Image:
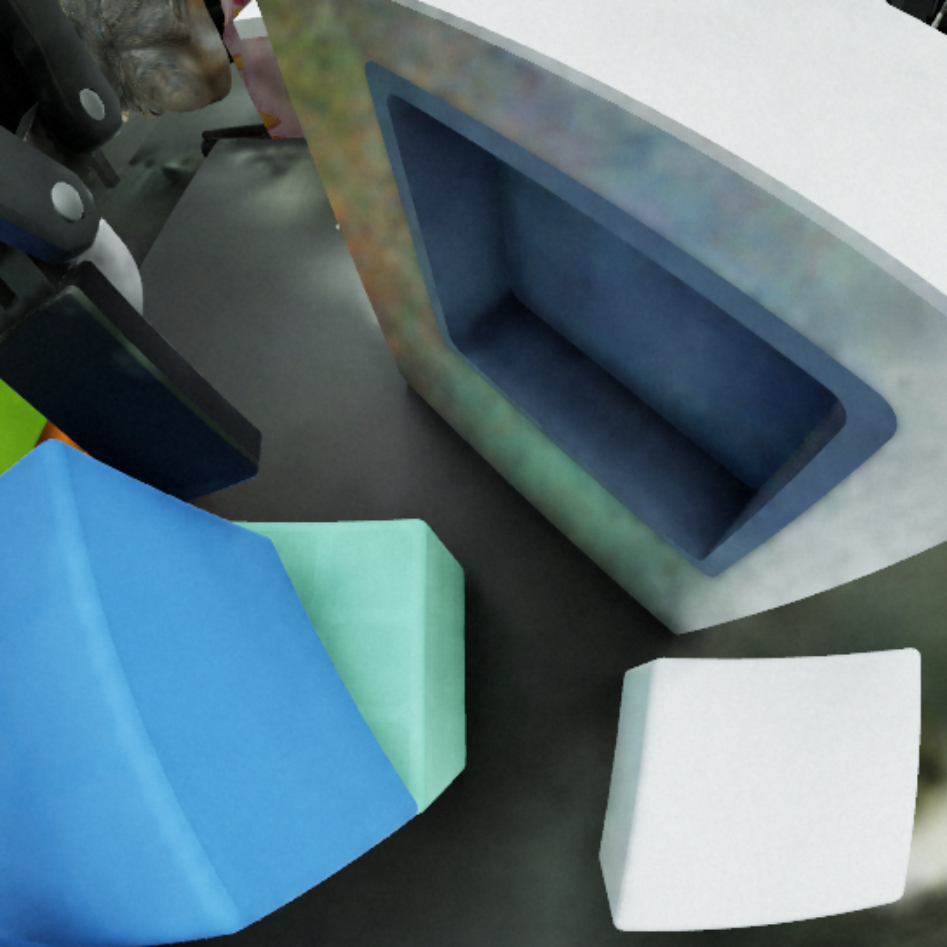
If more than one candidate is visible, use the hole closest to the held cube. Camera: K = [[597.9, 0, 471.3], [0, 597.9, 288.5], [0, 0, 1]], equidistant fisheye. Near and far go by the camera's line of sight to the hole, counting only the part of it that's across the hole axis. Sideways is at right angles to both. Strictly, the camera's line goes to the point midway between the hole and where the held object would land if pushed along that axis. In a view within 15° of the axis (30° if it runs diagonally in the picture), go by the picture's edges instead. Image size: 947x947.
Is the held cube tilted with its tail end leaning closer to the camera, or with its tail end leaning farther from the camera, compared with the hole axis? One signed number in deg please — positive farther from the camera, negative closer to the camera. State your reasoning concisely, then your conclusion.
Leading end at (255, 670)
50 mm back along its center line: (44, 763)
If it were straight, that would be at (40, 816)
The difference has a component of 31.2 px farther from the camera
At about 3.52 px/mm, that's 31.2 / 3.52 = 8.9 mm
Its tail end leans asin(8.9 / 50) = 10° that way, so its leading end points closer to the camera
Final answer: 10

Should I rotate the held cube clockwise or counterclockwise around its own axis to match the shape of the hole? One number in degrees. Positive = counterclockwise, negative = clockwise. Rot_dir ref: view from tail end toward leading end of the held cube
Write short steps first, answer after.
Across its leading end, its midline runs from (183, 492) to (363, 861)
Matched to the hole, that would run from (181, 491) to (364, 860)
So it's rolled about 1° counterclockwise
Final answer: -1

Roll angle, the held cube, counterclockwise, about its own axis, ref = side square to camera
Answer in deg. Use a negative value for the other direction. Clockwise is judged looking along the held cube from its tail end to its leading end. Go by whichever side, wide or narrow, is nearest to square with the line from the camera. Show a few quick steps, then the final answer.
Across its leading end, its midline runs from (183, 492) to (363, 861)
Square to the camera, that would run from (158, 485) to (378, 842)
So it's rolled about 13° counterclockwise
Final answer: 13

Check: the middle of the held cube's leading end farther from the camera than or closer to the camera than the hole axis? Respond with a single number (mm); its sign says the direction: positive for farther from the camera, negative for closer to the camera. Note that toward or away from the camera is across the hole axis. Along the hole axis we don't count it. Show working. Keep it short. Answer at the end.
Leading end at (255, 670), hole at (571, 366)
Gap along the axis ≈ 59.6 mm
Pushed straight in, it lands at (576, 395)
Its miss has a component of 17.1 px farther from the camera
Scale that way ≈ 2.6 px/mm
Offset = 17.1 / 2.6 = 6.6 mm
Final answer: 6.6

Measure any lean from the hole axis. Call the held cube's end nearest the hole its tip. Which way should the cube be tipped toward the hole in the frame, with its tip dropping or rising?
rising

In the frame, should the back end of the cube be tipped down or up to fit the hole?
down

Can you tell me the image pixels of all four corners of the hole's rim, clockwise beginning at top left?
(384, 87), (870, 422), (698, 562), (446, 339)

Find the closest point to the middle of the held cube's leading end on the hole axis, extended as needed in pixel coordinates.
(224, 660)

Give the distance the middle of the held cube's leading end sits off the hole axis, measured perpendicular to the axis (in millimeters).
7.4
